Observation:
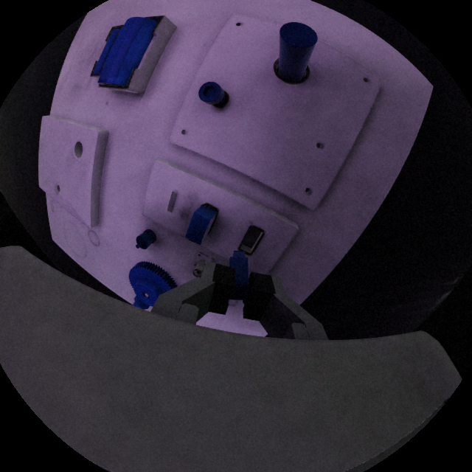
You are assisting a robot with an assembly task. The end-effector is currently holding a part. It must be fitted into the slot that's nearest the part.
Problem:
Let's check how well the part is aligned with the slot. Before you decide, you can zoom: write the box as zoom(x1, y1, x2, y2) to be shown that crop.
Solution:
zoom(180, 210, 280, 310)
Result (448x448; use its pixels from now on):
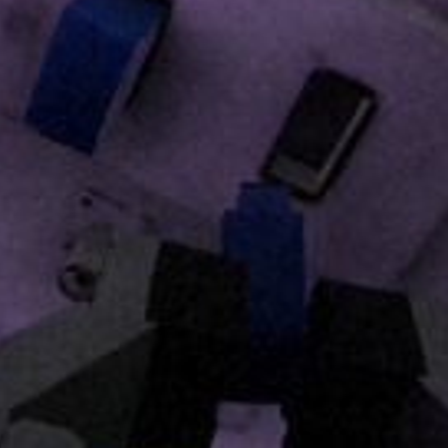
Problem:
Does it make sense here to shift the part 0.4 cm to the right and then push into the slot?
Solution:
Not yet. Tilt the part's back end 8° to the left and 6° further from the camera, pivoting on its leading end. Twist it 24° clockwise, as seen from its back end. Then make that move, and guide it straight in.
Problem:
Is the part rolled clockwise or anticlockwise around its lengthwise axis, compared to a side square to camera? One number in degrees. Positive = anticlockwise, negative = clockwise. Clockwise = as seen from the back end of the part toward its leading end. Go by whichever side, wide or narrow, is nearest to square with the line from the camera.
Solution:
0
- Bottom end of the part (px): [264, 242]
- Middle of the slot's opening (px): [318, 139]
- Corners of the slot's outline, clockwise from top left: [321, 75], [372, 101], [314, 198], [266, 174]
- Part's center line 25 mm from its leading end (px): [261, 364]
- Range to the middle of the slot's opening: 13.4 cm
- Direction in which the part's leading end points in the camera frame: [0.02, -0.38, 0.92]
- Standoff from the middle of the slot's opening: 3.0 cm
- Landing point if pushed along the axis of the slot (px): [296, 134]
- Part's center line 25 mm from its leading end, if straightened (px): [222, 375]
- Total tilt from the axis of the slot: 11°
